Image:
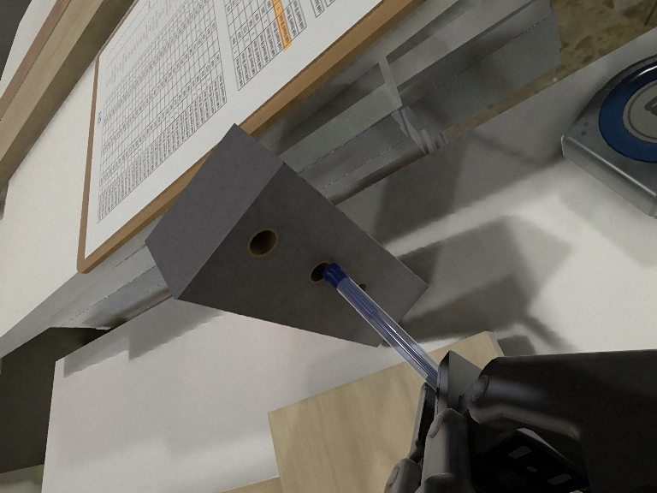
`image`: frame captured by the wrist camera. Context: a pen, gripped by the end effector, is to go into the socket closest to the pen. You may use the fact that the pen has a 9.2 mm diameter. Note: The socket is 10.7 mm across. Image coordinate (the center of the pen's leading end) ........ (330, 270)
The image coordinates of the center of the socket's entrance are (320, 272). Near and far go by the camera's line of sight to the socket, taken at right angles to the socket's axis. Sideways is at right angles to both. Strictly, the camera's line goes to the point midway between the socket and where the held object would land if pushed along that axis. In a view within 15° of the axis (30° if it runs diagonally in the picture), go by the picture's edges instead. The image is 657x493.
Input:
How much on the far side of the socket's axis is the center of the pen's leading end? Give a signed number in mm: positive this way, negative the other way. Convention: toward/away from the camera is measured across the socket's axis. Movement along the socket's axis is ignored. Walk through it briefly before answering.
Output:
Leading end at (330, 270), socket at (320, 272)
Gap along the axis ≈ 1.2 mm
Pushed straight in, it lands at (328, 269)
Its miss has a component of 4.0 px farther from the camera
Scale that way ≈ 1.23 px/mm
Offset = 4.0 / 1.23 = 3.3 mm
Answer: 3.3

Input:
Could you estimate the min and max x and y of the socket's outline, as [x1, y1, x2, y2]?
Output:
[310, 262, 329, 281]

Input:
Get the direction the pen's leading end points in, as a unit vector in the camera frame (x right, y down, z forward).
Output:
[-0.58, -0.55, 0.60]

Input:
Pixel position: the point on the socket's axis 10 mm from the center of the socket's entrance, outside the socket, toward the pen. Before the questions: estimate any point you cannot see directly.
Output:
(333, 285)

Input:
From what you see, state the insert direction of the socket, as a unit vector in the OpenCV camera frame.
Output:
[-0.59, -0.55, 0.59]

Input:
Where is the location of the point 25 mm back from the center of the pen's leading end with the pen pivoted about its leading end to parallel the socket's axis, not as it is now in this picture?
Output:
(366, 306)
